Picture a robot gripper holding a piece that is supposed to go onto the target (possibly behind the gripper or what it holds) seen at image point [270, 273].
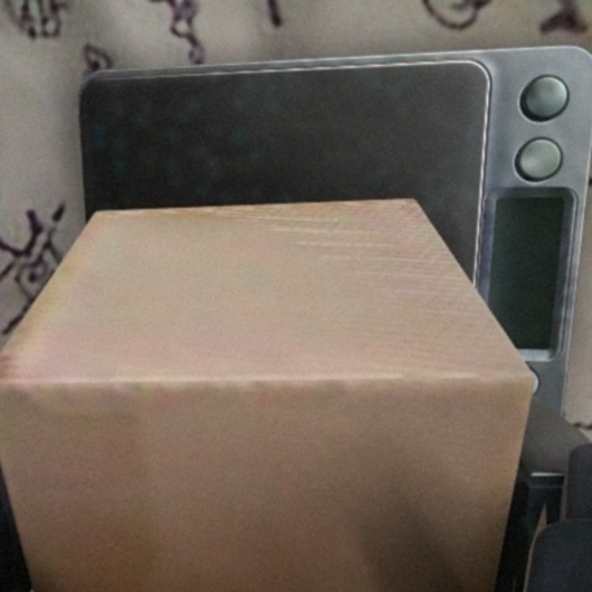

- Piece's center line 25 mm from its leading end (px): (254, 414)
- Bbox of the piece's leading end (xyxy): [93, 196, 416, 455]

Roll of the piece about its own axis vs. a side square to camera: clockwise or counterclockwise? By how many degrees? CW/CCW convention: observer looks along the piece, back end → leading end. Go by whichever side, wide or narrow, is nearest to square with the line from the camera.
2° counterclockwise
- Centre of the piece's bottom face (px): (255, 341)

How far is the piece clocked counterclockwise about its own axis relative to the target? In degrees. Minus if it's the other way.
0
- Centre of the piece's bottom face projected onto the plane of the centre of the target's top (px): (276, 301)

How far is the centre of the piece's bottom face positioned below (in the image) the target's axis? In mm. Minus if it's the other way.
+7.2
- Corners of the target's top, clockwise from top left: (74, 77), (494, 53), (464, 469), (99, 441)

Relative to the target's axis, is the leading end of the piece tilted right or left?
Left

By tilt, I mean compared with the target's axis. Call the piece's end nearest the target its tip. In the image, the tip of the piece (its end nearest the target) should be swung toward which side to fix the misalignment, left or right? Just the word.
right

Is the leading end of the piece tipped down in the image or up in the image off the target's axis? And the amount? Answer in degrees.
13° up

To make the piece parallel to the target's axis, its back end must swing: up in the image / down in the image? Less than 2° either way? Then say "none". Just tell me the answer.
Up
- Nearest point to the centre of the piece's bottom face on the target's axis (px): (247, 307)
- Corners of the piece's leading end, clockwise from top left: (93, 209), (416, 196), (394, 455), (129, 455)

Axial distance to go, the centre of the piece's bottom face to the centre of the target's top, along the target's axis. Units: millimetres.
Can't tell exactly from nearly end-on: about 28 to 46 mm. A look from the side would settle it.
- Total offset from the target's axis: 7.5 mm
